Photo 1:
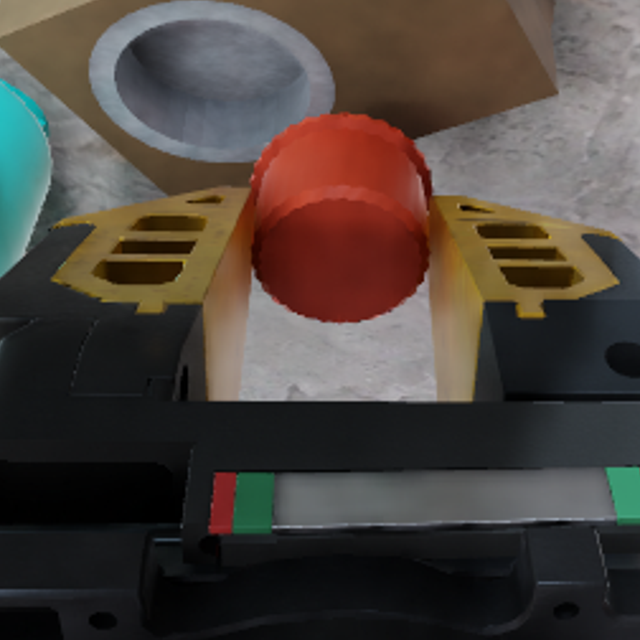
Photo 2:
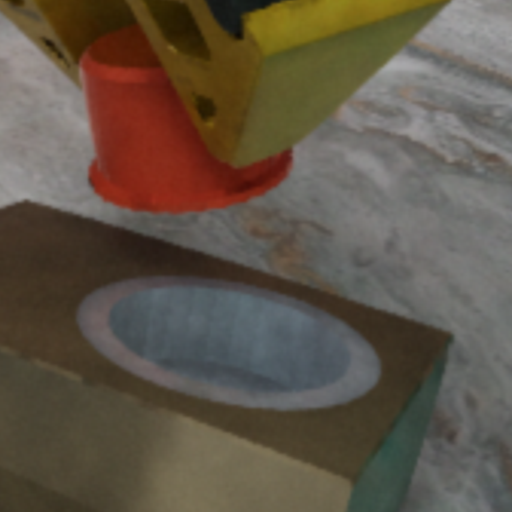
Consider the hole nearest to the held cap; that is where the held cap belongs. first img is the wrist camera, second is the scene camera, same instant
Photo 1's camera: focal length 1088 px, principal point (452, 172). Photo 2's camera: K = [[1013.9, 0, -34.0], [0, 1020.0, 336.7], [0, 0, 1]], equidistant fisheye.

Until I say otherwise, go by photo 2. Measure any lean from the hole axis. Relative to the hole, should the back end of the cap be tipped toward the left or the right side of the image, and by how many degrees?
Toward the right side, 14 degrees

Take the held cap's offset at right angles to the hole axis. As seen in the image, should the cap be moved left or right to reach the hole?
Right

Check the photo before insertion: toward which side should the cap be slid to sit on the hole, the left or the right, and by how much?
The right, 10 mm

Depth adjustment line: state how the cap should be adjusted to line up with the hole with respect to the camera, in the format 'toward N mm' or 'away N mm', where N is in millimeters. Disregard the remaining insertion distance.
toward 23 mm

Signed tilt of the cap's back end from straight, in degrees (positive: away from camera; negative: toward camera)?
-11°
